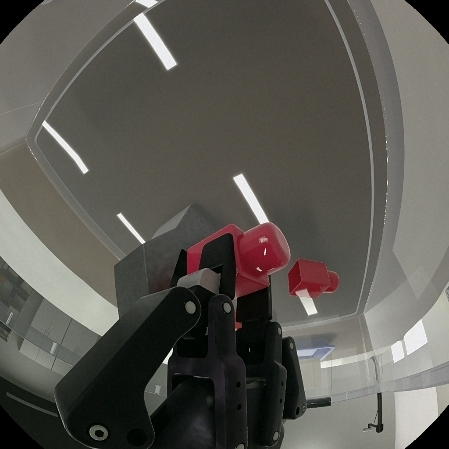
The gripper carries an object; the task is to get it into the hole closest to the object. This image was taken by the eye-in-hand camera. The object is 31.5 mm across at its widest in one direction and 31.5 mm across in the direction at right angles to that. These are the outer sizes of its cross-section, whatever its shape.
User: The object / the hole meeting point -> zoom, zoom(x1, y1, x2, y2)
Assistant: zoom(80, 170, 290, 380)
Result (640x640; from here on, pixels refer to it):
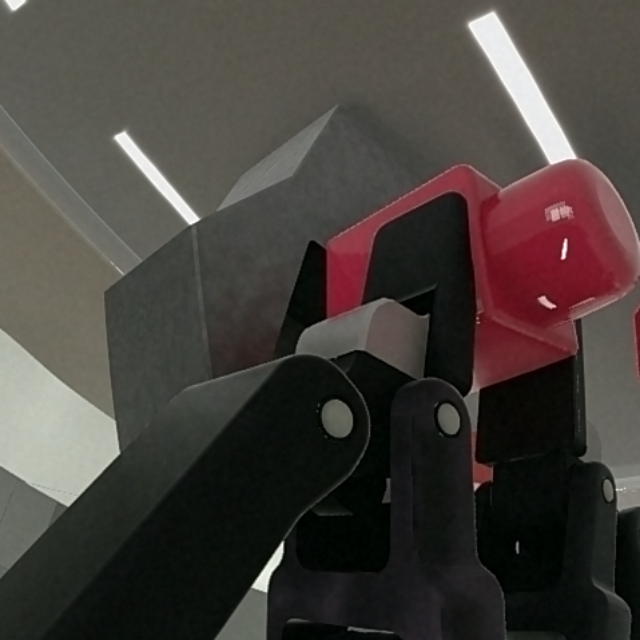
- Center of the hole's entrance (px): (346, 332)
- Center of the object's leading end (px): (381, 326)
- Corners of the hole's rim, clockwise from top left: (310, 237), (406, 309), (386, 426), (271, 360)
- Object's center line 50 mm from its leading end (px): (583, 232)
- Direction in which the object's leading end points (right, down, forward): [-0.76, 0.46, 0.46]
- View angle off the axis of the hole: 45°
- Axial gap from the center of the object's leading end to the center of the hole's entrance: 15.3 mm
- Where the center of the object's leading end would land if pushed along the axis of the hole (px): (335, 343)
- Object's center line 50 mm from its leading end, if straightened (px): (584, 242)
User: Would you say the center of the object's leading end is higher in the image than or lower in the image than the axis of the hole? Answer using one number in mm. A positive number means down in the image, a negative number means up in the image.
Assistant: 1.4
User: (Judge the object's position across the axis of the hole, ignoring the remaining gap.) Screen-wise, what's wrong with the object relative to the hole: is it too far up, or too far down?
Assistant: It's too far down on the screen.
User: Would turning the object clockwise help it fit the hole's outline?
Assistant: Yes.
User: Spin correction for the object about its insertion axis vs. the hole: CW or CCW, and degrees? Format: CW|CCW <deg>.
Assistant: CW 15
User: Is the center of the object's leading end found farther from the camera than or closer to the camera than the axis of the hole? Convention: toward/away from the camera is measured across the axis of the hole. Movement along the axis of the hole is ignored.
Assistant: Closer
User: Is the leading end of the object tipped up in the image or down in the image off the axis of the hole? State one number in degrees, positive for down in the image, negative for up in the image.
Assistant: 2
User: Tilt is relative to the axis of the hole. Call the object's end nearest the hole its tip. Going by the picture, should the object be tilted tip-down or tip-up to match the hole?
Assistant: tip-up
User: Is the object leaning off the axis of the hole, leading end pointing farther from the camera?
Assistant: No
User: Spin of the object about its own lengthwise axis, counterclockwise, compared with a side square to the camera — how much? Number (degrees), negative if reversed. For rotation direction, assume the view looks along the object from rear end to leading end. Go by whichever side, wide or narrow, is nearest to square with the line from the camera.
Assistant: -31
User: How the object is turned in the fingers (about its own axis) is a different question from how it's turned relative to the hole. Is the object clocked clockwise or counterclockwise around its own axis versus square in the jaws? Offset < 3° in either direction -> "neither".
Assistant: Counterclockwise
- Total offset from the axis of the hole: 5.2 mm
